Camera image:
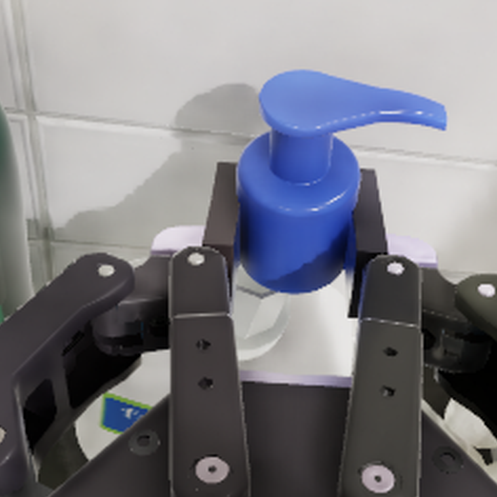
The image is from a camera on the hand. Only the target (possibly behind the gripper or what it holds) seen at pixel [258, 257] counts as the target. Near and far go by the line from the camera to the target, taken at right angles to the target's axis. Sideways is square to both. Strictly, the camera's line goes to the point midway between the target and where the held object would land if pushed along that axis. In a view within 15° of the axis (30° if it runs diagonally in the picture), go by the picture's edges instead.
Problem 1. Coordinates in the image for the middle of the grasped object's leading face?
(292,249)
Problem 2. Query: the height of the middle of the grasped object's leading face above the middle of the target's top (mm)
7 mm
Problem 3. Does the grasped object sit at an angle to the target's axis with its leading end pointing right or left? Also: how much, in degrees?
right, 13°
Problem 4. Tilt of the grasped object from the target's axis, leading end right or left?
right
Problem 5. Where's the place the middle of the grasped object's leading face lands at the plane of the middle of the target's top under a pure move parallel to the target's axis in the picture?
(286,261)
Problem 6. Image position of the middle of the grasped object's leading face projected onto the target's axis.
(263,244)
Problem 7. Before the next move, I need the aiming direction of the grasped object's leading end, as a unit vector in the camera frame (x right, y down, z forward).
[-0.03, 0.62, 0.79]
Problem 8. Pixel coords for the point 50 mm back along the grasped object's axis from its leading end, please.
(304,101)
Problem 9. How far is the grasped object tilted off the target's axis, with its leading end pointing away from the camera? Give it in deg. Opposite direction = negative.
-7
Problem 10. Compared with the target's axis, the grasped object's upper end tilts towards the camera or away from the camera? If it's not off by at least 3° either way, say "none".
away
